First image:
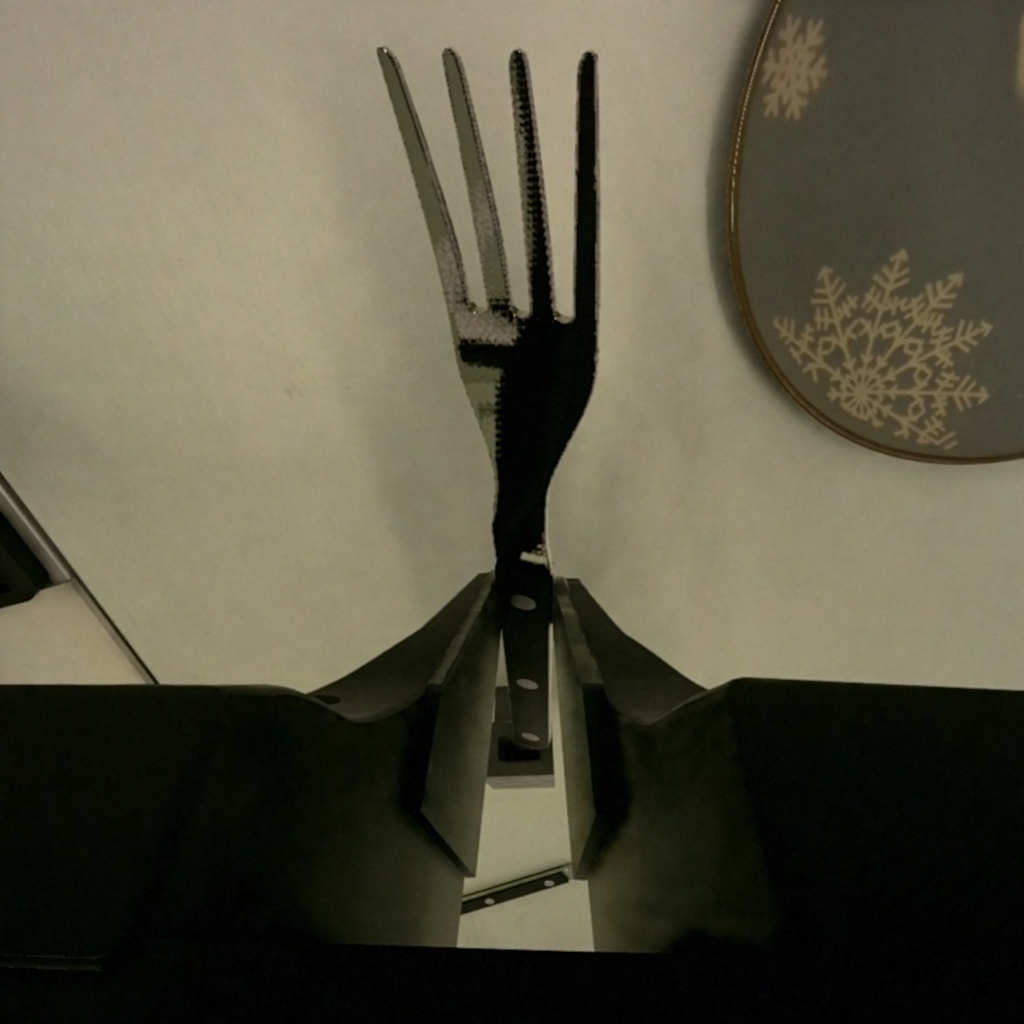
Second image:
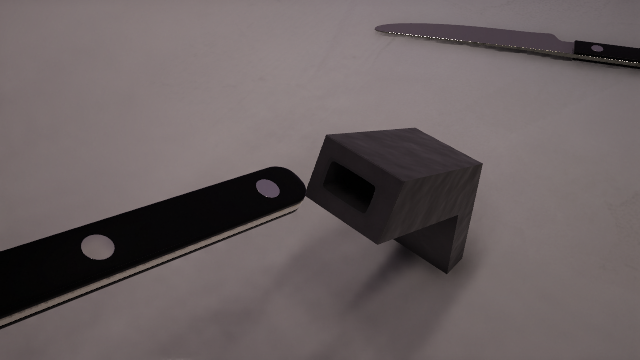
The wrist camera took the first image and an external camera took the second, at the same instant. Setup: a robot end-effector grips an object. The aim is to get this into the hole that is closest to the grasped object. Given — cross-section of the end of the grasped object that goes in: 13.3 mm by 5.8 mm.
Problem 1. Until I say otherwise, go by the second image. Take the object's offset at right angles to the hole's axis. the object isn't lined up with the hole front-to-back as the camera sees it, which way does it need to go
forward, toward the camera
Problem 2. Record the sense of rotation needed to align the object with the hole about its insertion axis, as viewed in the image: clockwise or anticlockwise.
anticlockwise
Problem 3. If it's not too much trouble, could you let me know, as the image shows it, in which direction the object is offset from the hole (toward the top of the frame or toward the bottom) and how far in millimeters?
Toward the top of the frame, 3.5 mm
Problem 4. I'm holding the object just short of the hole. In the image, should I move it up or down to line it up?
down
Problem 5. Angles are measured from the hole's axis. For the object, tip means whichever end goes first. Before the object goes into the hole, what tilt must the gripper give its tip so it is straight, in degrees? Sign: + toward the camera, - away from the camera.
-7°
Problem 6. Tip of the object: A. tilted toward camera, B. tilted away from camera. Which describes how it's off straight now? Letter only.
A
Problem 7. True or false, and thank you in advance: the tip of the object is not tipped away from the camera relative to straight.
True
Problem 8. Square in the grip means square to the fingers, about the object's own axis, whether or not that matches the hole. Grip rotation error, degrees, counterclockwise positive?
-13°
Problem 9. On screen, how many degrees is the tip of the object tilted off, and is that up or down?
7°, up
